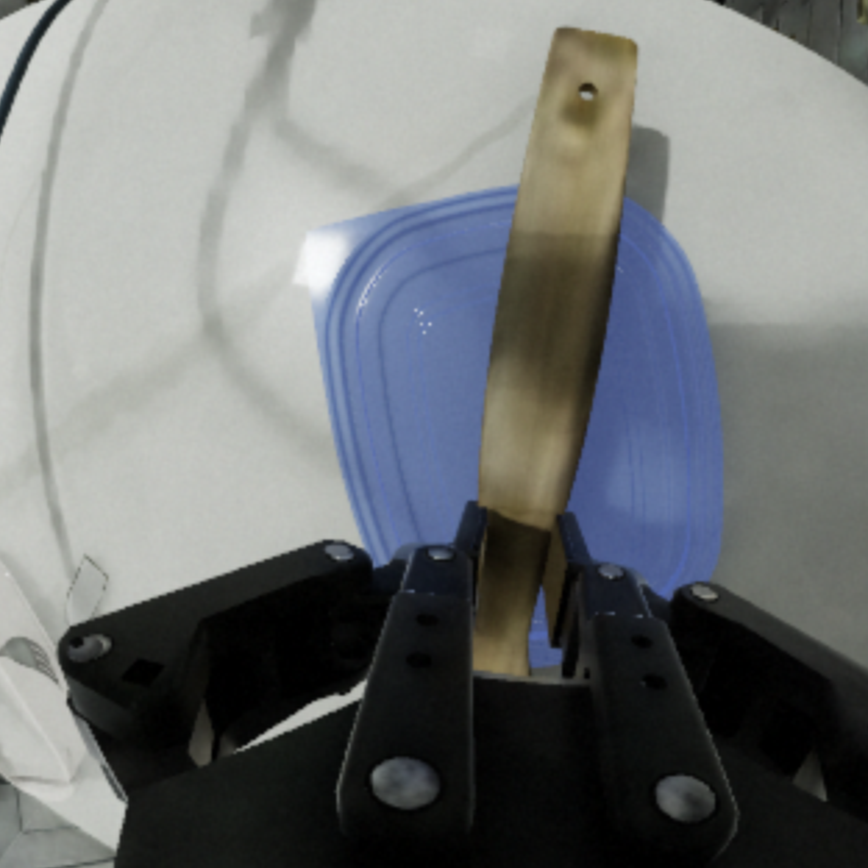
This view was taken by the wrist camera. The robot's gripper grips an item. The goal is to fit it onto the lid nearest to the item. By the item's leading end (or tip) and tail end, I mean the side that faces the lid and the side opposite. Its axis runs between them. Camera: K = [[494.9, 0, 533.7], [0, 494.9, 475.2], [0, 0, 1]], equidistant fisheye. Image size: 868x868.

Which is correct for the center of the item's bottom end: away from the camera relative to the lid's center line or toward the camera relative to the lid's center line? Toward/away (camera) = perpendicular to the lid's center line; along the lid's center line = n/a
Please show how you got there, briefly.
Leading end at x=503, y=517, lid at x=532, y=448
Gap along the axis ≈ 17.8 mm
Pushed straight on, it lands at x=503, y=498
Its miss has a component of 47.3 px away from the camera
Scale that way ≈ 3.14 px/mm
Offset = 47.3 / 3.14 = 15.1 mm
=> Away
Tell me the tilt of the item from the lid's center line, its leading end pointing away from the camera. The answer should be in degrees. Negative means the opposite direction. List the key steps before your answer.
Leading end at x=503, y=517
10 mm back along its center line: x=501, y=534
If it were straight, that would be at x=502, y=531
The difference has a component of 3.0 px away from the camera
At about 3.58 px/mm, that's 3.0 / 3.58 = 0.8 mm
Its tail end leans asin(0.8 / 10) = 5° that way, so its leading end points toward the camera
=> -5
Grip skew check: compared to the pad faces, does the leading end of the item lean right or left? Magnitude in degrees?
0°
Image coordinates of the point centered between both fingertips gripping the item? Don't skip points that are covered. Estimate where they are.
x=515, y=539
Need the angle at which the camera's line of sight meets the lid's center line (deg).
12°
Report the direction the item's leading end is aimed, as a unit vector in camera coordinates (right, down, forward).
[-0.02, -0.35, 0.94]
